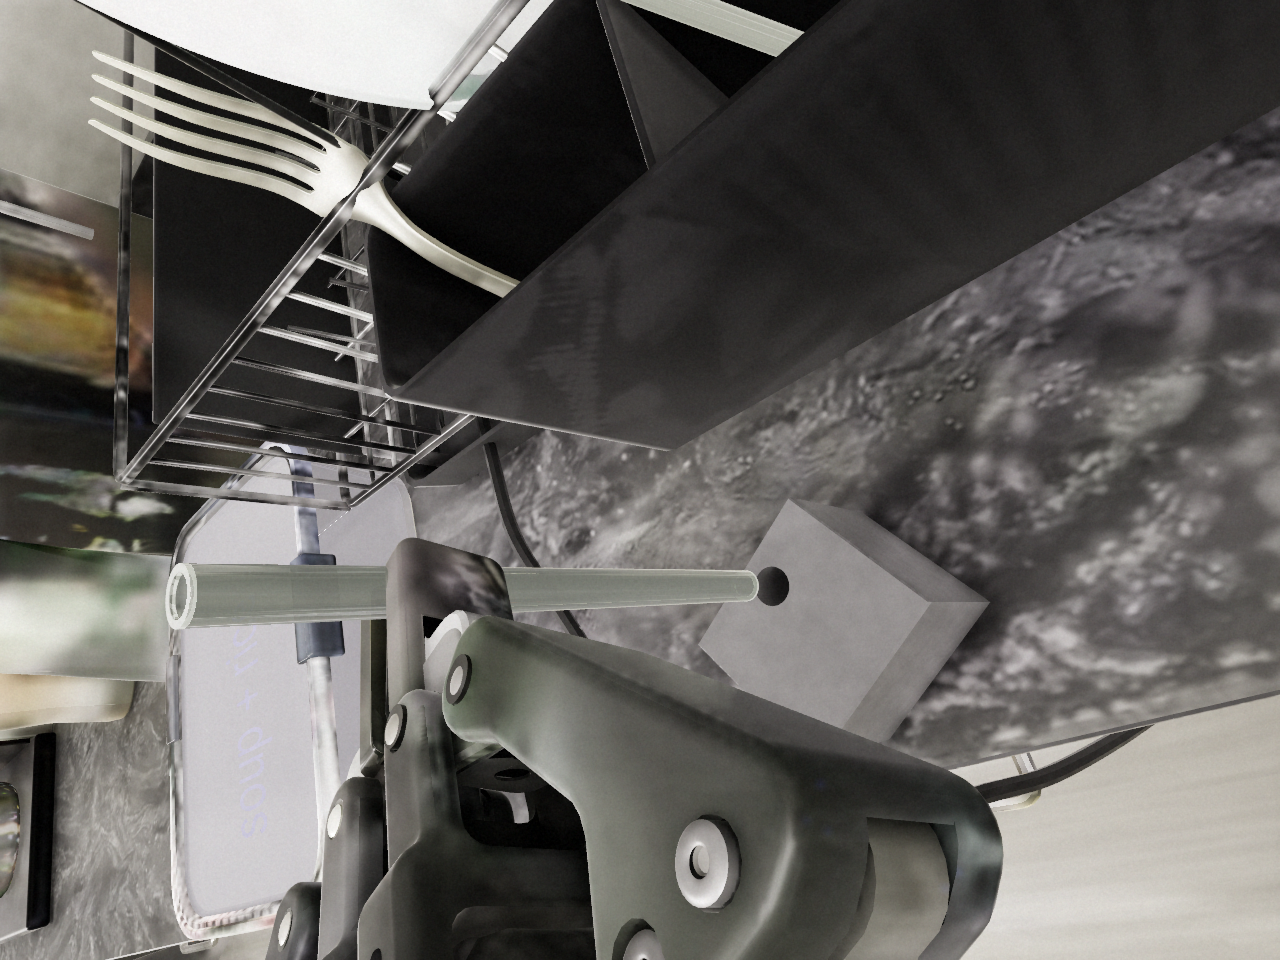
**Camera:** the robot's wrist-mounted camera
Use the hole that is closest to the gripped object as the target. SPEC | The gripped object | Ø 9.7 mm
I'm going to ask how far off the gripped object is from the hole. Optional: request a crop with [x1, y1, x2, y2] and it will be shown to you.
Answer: [660, 500, 830, 670]
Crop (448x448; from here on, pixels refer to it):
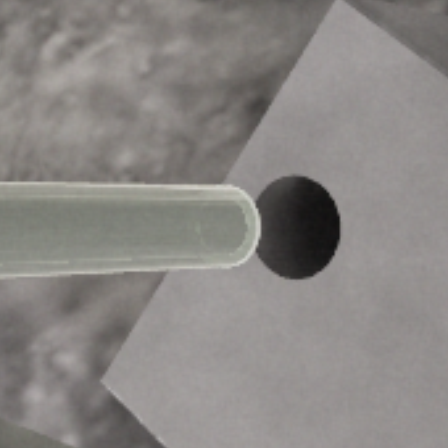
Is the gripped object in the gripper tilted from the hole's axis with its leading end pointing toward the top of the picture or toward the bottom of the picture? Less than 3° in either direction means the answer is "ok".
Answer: ok
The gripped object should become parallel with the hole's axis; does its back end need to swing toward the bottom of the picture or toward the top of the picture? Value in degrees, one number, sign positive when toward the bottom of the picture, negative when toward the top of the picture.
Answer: -1
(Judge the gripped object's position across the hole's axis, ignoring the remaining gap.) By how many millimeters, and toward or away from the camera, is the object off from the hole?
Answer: 8.1 mm away from the camera.
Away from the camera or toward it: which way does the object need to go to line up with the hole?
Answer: toward
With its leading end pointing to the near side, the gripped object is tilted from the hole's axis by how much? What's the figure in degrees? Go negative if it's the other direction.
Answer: -1
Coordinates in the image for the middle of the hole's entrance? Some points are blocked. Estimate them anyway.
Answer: (294, 227)
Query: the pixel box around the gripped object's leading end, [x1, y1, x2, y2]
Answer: [190, 184, 260, 266]
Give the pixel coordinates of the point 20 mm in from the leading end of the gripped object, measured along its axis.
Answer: (130, 227)
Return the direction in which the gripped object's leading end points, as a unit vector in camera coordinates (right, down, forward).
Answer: [0.64, 0.10, 0.76]
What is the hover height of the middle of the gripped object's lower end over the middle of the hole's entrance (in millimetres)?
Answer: 2.6 mm
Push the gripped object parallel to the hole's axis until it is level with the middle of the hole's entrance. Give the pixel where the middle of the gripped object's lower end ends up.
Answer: (236, 226)
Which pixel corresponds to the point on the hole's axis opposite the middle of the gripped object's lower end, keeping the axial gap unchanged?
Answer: (283, 226)
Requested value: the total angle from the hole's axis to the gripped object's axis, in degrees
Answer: 2°
